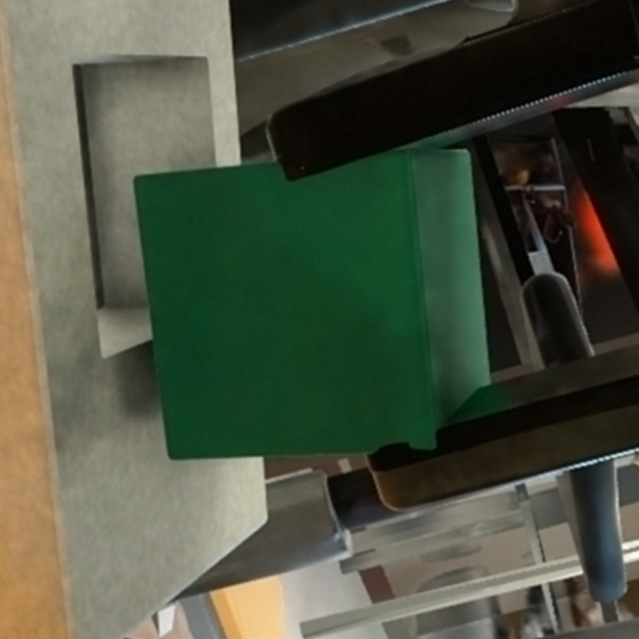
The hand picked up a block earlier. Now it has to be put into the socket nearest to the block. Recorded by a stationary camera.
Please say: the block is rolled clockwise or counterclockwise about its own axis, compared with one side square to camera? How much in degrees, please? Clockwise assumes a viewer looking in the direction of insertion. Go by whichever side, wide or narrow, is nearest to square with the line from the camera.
4° counterclockwise
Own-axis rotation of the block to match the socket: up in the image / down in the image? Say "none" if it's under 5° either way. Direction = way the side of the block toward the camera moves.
none
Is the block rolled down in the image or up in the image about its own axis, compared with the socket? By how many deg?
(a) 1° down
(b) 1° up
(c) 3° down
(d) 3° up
d
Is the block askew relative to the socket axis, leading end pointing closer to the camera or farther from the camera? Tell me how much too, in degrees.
3° closer
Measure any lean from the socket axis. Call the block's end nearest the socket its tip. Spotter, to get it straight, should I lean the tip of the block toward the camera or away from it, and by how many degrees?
Away from the camera, 3°
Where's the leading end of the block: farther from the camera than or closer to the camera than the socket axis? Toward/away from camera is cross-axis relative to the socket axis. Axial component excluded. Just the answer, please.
Farther
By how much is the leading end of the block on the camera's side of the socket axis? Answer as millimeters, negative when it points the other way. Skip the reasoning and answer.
-1
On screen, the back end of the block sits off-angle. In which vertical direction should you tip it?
Down
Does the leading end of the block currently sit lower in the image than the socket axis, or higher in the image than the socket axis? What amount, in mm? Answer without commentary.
12 mm lower
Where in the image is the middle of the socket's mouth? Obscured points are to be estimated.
(158, 196)
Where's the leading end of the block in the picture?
(204, 305)
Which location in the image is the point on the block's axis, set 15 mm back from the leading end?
(330, 295)
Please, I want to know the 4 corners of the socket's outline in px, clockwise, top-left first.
(70, 51), (208, 56), (228, 308), (101, 359)
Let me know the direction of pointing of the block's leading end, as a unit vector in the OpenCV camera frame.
[-0.97, 0.06, 0.25]
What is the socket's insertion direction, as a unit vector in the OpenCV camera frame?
[-0.96, -0.02, 0.29]
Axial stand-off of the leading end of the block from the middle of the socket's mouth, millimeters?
5 mm
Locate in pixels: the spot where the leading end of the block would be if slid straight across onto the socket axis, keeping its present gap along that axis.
(196, 195)
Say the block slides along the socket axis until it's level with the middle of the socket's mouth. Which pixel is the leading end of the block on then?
(167, 304)
